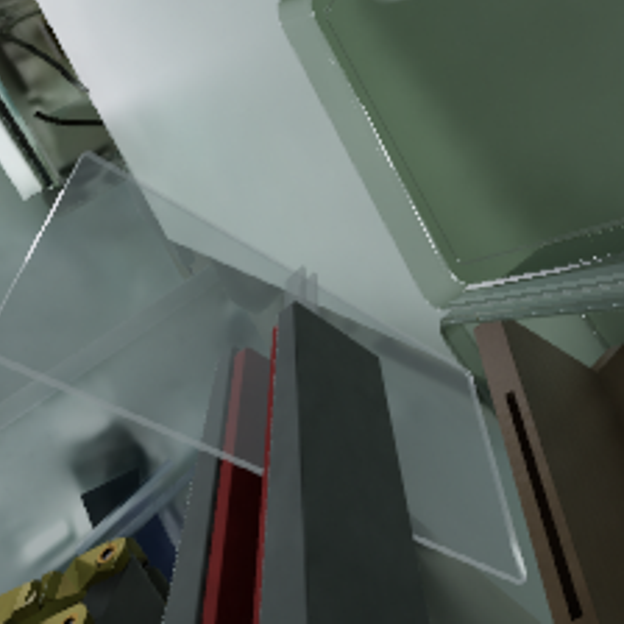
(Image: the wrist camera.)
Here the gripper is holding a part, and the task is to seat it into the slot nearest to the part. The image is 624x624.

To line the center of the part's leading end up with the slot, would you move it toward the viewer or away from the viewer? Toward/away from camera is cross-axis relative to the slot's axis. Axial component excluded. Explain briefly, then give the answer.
Leading end at (492, 463), slot at (538, 488)
Gap along the axis ≈ 11.9 mm
Pushed straight in, it lands at (527, 481)
Its miss has a component of 12.5 px away from the viewer
Scale that way ≈ 3.75 px/mm
Offset = 12.5 / 3.75 = 3.3 mm
So: Toward
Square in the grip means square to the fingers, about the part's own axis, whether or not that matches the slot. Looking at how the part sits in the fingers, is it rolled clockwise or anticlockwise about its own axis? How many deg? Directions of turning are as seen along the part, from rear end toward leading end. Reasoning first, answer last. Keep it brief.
Across its leading end, its midline runs from (468, 372) to (525, 585)
Square in the fingers, that would run from (469, 372) to (524, 585)
So it's rolled about 1° anticlockwise
So: Anticlockwise, 1 deg
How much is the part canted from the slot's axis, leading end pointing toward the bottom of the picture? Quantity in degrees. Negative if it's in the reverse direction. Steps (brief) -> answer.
Leading end at (492, 463)
50 mm back along its center line: (323, 376)
If it were straight, that would be at (321, 377)
The difference has a component of 1.5 px toward the top of the picture
At about 5.33 px/mm, that's 1.5 / 5.33 = 0.3 mm
Its rear end leans asin(0.3 / 50) = 0° that way
So: 0
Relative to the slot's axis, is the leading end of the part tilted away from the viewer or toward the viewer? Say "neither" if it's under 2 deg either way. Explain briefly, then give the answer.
Leading end at (492, 463)
50 mm back along its center line: (323, 376)
If it were straight, that would be at (321, 377)
The difference has a component of 1.0 px toward the viewer
At about 2.65 px/mm, that's 1.0 / 2.65 = 0.4 mm
Its rear end leans asin(0.4 / 50) = 0° that way
So: neither
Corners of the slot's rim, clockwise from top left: (505, 394), (513, 389), (583, 616), (571, 621)
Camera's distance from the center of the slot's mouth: 17.3 cm
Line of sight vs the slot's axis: 40 deg
